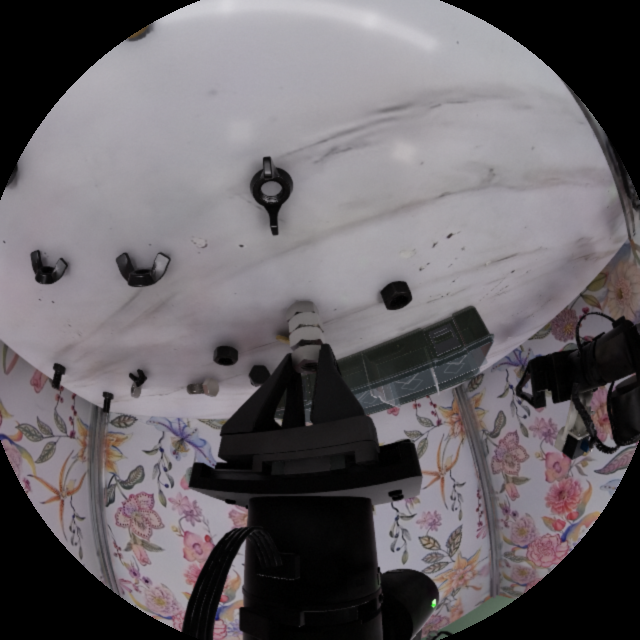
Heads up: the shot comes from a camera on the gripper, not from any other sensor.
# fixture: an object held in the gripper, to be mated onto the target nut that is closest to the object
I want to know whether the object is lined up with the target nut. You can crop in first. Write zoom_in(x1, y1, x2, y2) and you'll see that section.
zoom_in(260, 310, 360, 410)
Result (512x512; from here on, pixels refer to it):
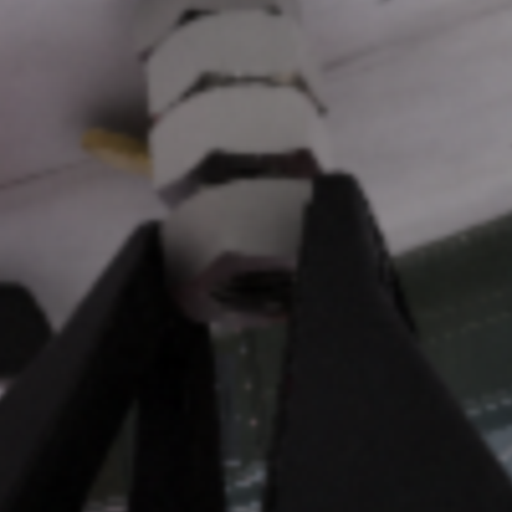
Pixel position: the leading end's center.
(251, 216)
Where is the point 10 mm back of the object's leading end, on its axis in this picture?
(260, 281)
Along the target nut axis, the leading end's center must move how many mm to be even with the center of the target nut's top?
4.5 mm
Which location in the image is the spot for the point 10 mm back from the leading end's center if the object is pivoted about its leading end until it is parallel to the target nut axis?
(261, 282)
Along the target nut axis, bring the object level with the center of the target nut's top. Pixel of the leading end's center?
(247, 187)
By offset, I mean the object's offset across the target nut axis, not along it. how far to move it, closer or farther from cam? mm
farther, 2.9 mm
